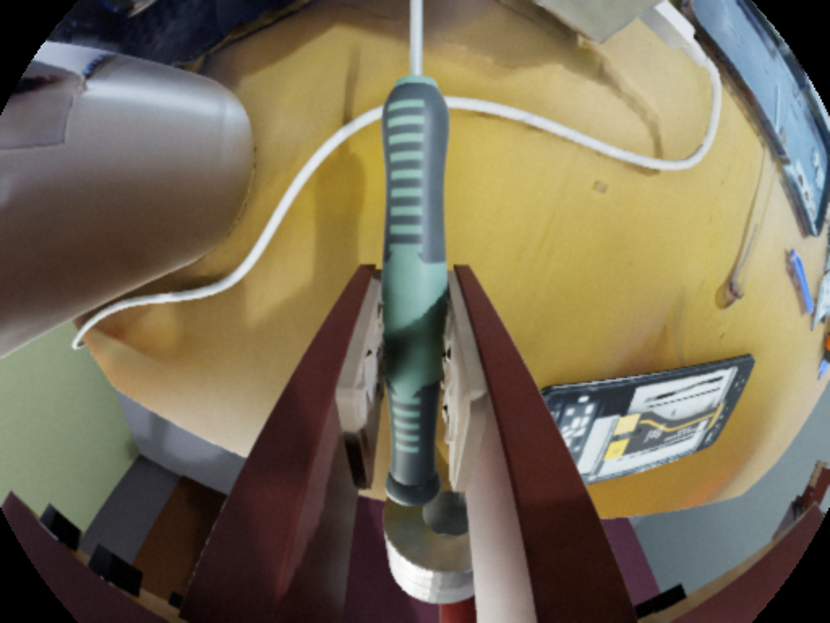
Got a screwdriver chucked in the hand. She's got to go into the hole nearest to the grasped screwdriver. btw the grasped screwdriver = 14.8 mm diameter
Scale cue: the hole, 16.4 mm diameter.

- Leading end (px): (412, 491)
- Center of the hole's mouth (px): (451, 512)
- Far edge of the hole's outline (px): (451, 490)
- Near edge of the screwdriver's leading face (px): (410, 509)
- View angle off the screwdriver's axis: 43.3°
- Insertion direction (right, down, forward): [0.00, 0.92, 0.39]
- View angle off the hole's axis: 30.8°
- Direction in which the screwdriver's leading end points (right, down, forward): [-0.01, 0.97, 0.24]
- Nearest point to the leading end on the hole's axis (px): (454, 495)
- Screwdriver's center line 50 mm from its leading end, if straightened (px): (413, 325)
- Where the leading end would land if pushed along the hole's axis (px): (412, 508)
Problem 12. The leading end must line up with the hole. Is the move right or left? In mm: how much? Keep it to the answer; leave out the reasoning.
Right, 11.1 mm
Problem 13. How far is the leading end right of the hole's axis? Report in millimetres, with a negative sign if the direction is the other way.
-11.1
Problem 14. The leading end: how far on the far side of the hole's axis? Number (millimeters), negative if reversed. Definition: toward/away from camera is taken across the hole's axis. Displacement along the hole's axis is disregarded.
0.6
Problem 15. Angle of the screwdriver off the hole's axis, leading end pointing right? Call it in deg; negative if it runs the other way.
0.7
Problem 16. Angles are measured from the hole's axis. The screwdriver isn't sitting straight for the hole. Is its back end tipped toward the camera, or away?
Away
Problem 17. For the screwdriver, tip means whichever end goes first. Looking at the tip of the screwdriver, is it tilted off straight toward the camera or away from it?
Toward
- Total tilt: 9.1°
